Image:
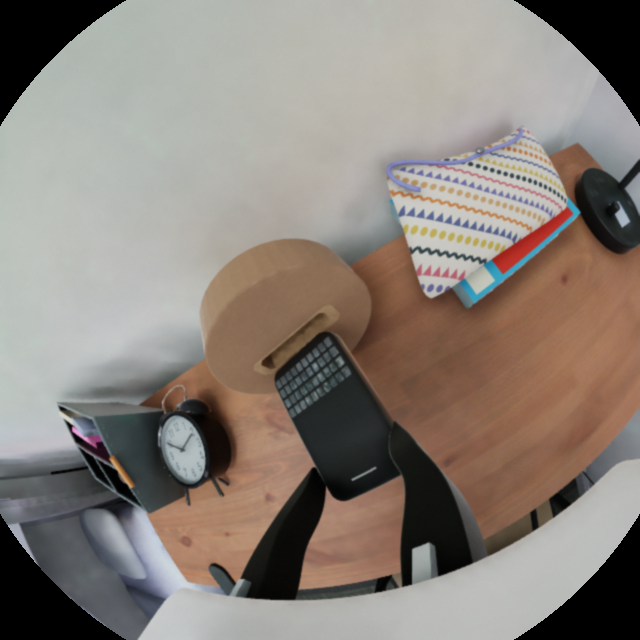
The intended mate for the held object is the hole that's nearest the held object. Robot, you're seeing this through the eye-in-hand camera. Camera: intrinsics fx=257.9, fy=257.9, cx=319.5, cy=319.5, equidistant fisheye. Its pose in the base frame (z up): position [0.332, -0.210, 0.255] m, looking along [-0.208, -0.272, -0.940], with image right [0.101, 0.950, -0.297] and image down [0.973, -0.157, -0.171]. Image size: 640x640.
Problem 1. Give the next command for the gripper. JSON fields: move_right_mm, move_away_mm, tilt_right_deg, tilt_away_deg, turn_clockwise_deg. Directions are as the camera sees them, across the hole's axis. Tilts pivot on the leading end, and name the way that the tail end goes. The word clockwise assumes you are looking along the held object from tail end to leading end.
{"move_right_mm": 0.0, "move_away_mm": -2.1, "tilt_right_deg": 0, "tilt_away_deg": -8, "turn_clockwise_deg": 10}
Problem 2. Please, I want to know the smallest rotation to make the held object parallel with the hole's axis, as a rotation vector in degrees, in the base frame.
[3, -7, 2]
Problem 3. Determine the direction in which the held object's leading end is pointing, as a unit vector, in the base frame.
[-0.86, -0.46, -0.22]
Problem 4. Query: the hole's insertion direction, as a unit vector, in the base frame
[-0.81, -0.48, -0.35]
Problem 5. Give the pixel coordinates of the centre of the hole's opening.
[295, 342]
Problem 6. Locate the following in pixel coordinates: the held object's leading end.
[301, 353]
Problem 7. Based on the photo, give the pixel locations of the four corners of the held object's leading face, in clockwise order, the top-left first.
[272, 372], [321, 328], [331, 332], [284, 374]
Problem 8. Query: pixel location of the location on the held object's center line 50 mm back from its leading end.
[336, 416]
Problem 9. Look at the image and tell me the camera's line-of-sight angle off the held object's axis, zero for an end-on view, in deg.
64°
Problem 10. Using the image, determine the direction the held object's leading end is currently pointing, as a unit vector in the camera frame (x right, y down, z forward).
[-0.46, -0.73, 0.51]
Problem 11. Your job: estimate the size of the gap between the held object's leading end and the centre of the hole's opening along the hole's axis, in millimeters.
9 mm
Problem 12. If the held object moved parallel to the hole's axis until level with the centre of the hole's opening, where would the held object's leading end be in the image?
[296, 344]
